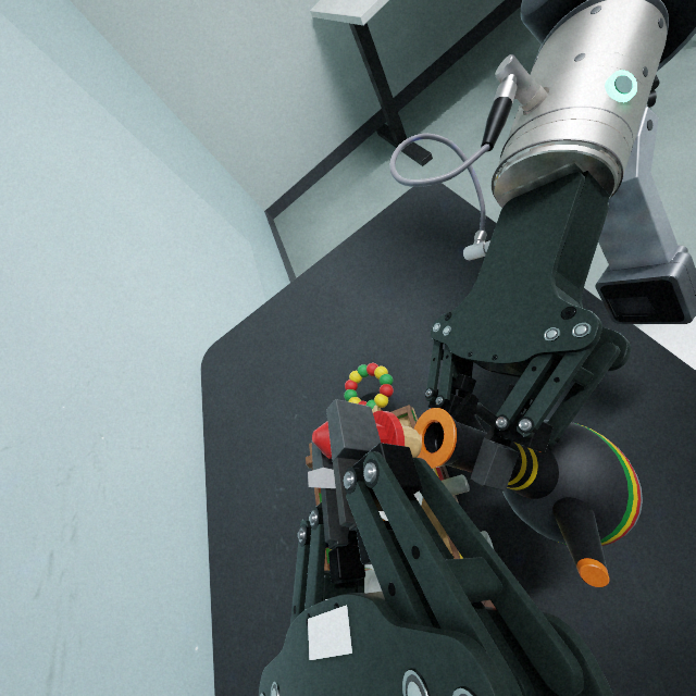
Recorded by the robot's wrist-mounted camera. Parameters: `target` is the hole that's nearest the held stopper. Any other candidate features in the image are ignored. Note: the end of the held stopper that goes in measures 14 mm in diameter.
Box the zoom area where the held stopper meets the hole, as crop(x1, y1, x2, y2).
crop(260, 310, 480, 530)
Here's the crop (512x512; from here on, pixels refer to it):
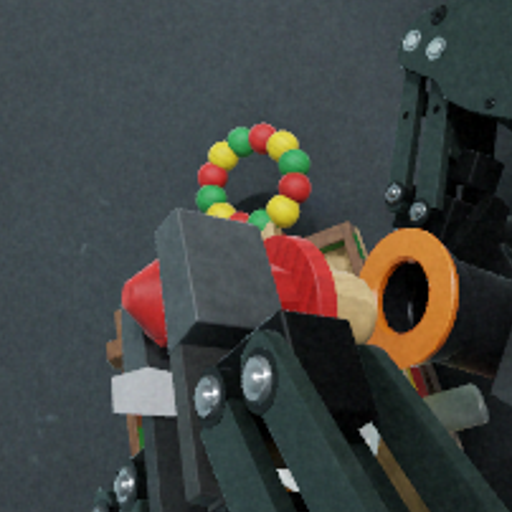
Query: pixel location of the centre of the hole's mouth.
(399, 295)
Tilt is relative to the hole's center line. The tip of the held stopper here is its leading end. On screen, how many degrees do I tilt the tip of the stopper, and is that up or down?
8.9°, down
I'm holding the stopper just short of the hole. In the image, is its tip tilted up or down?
Up
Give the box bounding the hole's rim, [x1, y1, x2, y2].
[374, 259, 426, 333]
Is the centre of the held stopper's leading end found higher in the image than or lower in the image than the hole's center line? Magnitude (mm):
5.6 mm lower
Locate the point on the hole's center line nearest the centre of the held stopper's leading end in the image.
(340, 276)
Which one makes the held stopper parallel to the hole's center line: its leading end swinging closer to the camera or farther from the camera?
closer
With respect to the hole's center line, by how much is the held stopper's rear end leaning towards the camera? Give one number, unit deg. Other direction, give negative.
5.3
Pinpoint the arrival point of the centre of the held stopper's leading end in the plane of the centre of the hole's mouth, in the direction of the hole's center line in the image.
(414, 330)
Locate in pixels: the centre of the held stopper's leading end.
(353, 312)
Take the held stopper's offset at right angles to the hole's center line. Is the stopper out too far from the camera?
No
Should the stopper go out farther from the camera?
Yes
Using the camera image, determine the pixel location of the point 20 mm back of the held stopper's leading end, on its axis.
(263, 305)
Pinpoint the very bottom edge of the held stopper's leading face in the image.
(348, 350)
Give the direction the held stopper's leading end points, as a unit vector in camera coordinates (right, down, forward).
[0.85, 0.21, 0.48]
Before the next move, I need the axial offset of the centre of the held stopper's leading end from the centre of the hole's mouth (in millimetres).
15.0
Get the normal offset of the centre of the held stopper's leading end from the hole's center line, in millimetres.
8.3
